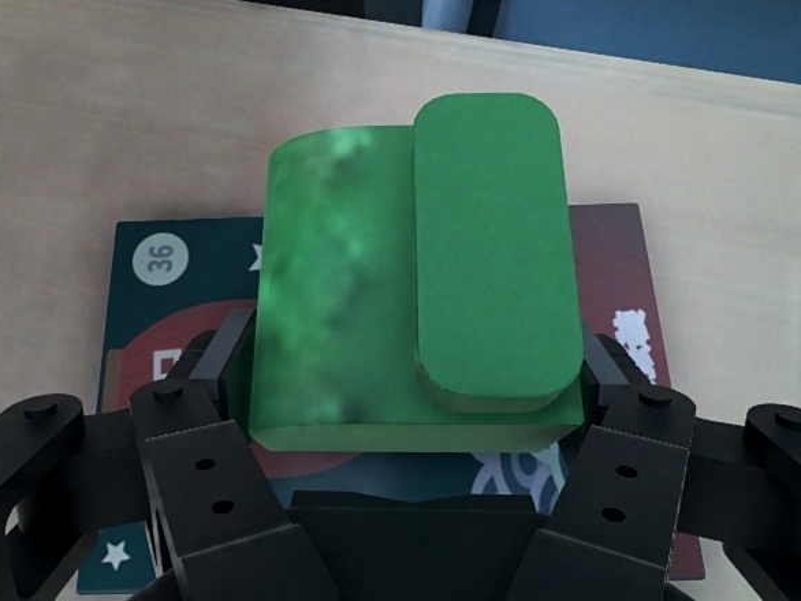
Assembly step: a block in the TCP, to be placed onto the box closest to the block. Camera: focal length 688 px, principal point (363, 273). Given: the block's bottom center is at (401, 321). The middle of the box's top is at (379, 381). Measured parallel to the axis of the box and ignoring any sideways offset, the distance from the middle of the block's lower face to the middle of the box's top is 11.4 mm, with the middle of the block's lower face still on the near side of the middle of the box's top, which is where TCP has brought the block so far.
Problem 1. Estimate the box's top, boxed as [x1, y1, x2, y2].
[73, 197, 709, 597]
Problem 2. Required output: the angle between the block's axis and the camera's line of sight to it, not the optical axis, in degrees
17.8 degrees
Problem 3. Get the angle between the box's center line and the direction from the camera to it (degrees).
10.6 degrees
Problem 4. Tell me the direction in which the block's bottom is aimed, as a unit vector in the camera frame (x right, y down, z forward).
[0.04, 0.37, 0.93]
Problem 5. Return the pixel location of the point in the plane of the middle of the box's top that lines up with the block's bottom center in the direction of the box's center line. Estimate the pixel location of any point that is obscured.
(401, 333)
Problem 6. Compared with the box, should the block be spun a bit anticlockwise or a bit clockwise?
anticlockwise
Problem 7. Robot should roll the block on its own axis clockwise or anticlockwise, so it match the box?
anticlockwise
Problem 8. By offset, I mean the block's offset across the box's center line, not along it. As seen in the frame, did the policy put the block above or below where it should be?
Above
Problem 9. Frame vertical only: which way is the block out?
Toward the top
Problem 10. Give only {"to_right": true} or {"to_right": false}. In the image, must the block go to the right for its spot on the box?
{"to_right": false}
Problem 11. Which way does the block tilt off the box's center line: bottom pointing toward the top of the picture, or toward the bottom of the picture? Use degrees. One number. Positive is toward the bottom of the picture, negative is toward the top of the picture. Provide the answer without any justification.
2.3
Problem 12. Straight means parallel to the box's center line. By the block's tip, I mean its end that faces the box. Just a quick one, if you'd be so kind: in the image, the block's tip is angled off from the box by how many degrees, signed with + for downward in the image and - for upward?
+2.3°
